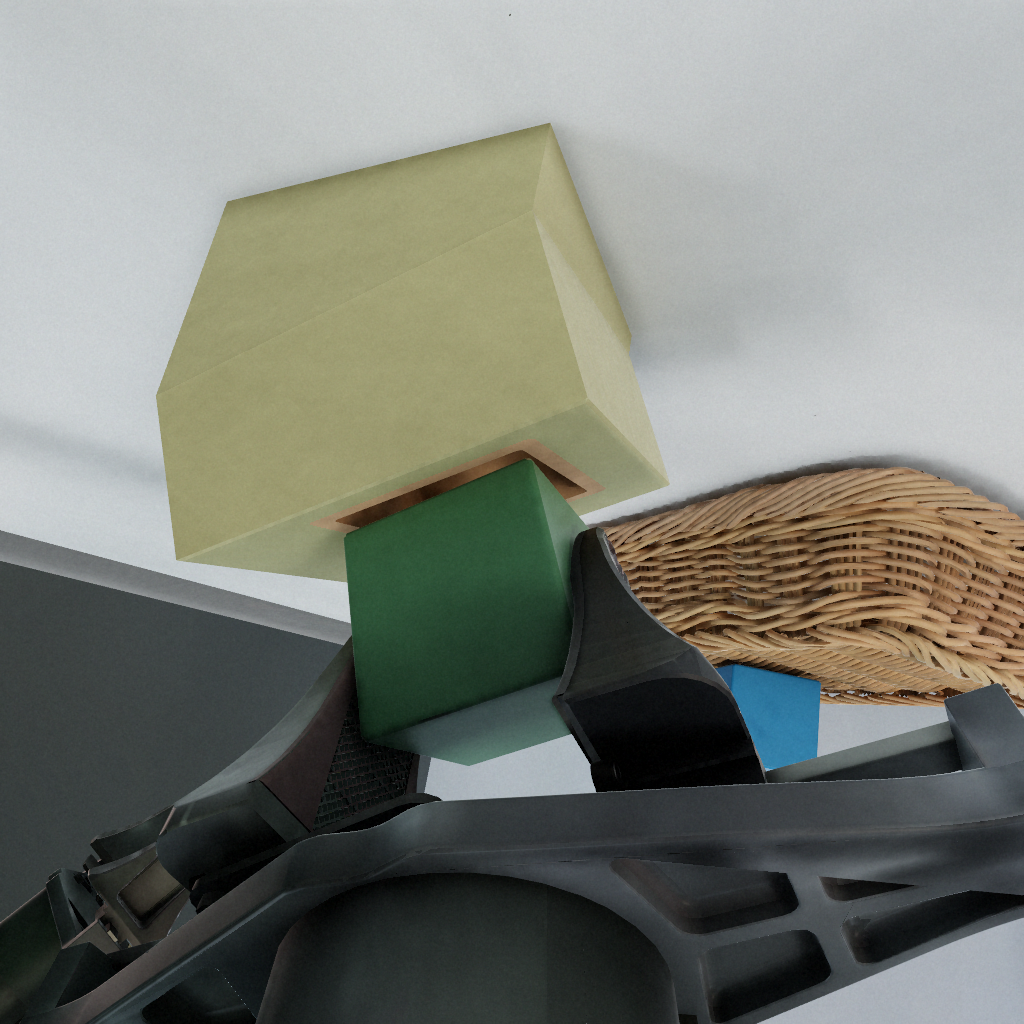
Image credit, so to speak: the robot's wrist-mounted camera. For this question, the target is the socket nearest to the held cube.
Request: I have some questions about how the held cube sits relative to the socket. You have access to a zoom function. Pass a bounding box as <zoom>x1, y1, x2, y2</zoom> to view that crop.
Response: <zoom>310, 390, 740, 820</zoom>
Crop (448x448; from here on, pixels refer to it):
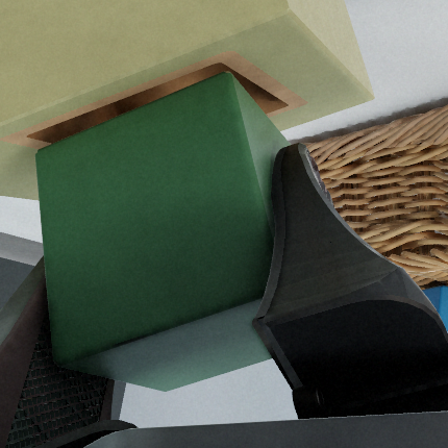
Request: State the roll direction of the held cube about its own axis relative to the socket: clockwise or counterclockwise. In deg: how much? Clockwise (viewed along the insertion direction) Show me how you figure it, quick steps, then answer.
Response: Across its leading end, its midline runs from x=88, y=185 to x=267, y=113
Matched to the socket, that would run from x=91, y=186 to x=265, y=111
So it's rolled about 3° clockwise
So: 3 degrees clockwise
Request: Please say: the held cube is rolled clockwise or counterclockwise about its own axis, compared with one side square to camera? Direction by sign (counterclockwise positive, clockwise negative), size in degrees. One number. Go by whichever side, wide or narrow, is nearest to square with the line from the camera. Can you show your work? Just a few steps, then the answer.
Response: Across its leading end, its midline runs from x=88, y=185 to x=267, y=113
Square to the camera, that would run from x=75, y=171 to x=273, y=129
So it's rolled about 20° counterclockwise
So: 20
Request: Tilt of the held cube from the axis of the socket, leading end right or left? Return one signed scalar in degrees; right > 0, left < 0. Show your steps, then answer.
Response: Leading end at x=175, y=150
30 mm back along its center line: x=199, y=263
If it were straight, that would be at x=203, y=270
The difference has a component of 2.9 px left
At about 4.32 px/mm, that's 2.9 / 4.32 = 0.7 mm
Its rear end leans asin(0.7 / 30) = 1° that way, so its leading end points right
So: 1
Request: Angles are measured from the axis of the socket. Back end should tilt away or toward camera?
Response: away
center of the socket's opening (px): x=167, y=119
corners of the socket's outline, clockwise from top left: x=24, y=136, x=221, y=61, x=289, y=105, x=127, y=162
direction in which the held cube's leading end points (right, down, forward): [-0.20, -0.84, 0.49]
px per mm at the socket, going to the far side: 1.1
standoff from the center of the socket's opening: 8.8 mm
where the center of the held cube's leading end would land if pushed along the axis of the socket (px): x=167, y=117
